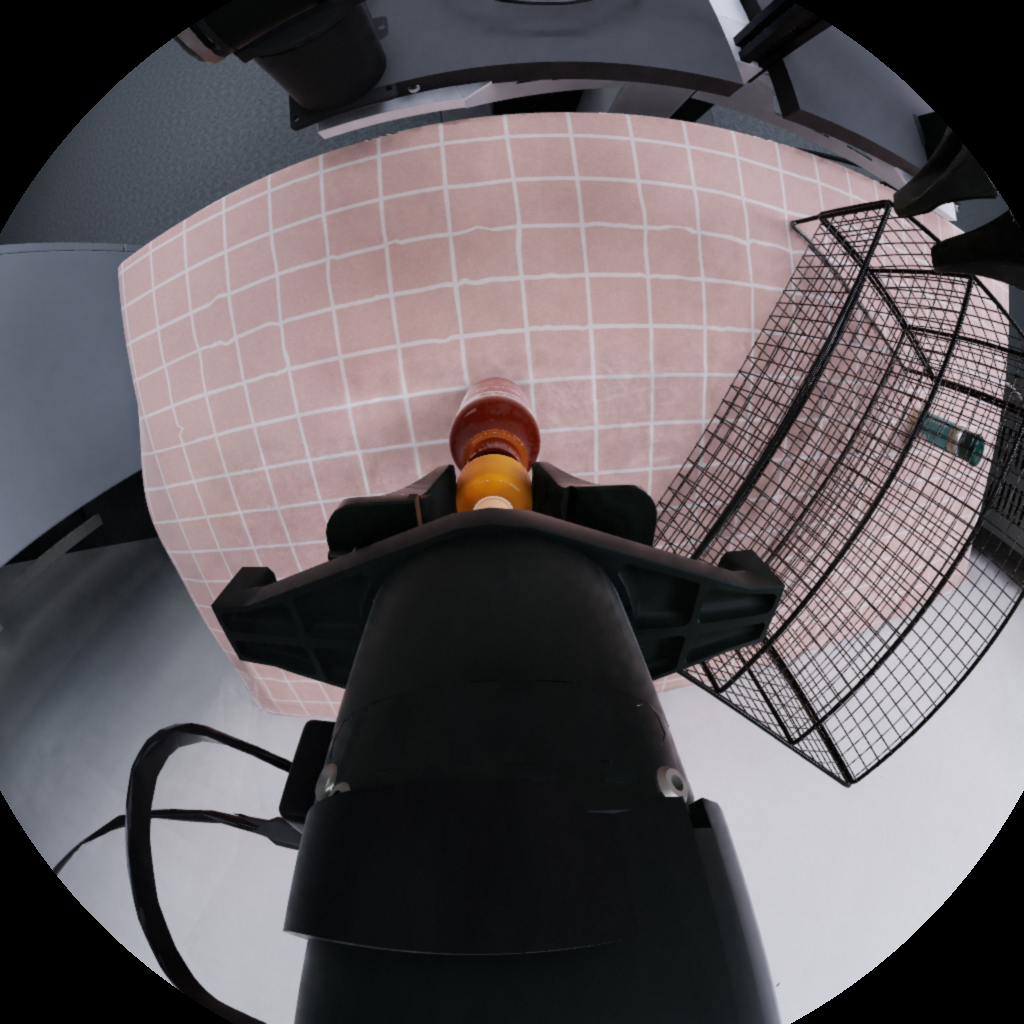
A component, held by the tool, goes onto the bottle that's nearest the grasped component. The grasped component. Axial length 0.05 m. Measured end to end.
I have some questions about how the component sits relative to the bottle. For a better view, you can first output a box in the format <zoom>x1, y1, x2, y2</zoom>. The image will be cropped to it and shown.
<zoom>400, 420, 530, 550</zoom>
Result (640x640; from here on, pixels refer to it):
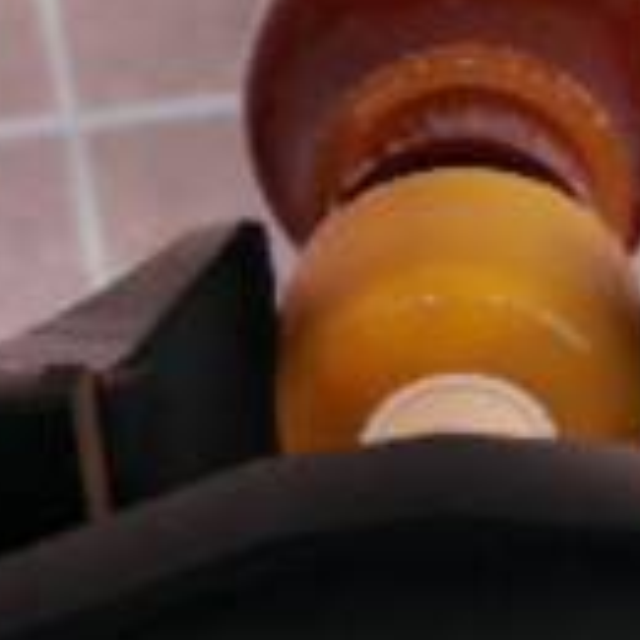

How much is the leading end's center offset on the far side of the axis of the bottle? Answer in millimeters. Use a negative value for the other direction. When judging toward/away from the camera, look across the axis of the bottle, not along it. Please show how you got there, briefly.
Leading end at (462, 340), bottle at (461, 272)
Gap along the axis ≈ 4.5 mm
Pushed straight on, it lands at (463, 320)
Its miss has a component of 47.9 px farther from the camera
Scale that way ≈ 10.61 px/mm
Offset = 47.9 / 10.61 = 4.5 mm
=> +4.5
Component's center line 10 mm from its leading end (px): (464, 393)
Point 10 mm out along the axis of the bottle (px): (460, 315)
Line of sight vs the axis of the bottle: 21°
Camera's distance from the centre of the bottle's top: 17.3 cm
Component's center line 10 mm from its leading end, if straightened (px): (461, 387)
